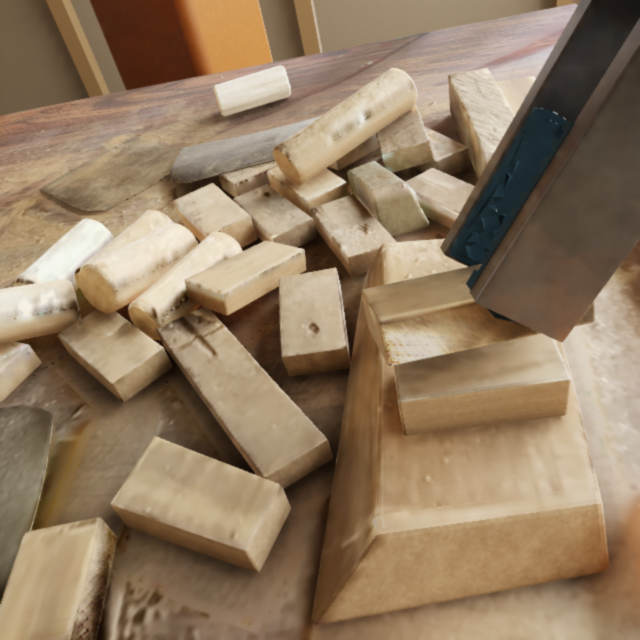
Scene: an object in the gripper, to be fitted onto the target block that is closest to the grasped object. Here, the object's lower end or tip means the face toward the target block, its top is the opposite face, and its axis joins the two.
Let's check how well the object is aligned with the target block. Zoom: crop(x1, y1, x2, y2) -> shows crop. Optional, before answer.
crop(320, 220, 620, 520)
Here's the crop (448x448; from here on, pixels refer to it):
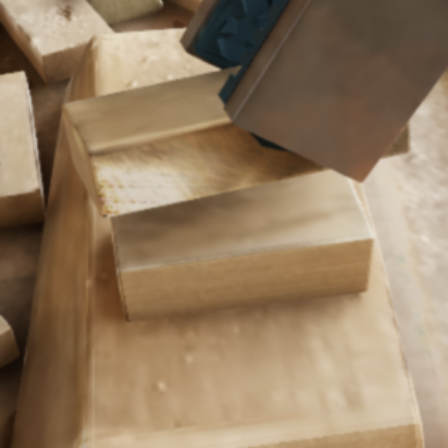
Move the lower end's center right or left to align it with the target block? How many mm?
0.3 mm left
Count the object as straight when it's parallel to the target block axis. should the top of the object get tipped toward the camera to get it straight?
yes
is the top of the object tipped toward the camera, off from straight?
no
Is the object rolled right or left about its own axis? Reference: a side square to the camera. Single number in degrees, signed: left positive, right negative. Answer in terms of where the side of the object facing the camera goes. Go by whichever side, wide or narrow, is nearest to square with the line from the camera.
-11
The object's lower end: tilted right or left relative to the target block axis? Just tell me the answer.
Right
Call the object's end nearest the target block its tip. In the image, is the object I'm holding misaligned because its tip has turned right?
Yes
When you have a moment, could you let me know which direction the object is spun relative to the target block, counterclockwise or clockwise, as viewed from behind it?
Counterclockwise
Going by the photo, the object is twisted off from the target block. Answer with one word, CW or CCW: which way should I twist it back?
CW
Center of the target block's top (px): x=230, y=204
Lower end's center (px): x=230, y=160
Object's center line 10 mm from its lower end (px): x=223, y=107
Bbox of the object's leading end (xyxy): [76, 105, 400, 218]
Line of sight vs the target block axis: 44°
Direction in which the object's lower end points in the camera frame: [0.22, 0.89, 0.41]
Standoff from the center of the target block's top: 10.6 mm
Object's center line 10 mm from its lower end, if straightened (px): x=229, y=116
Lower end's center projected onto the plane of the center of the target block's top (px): x=232, y=202
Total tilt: 16°
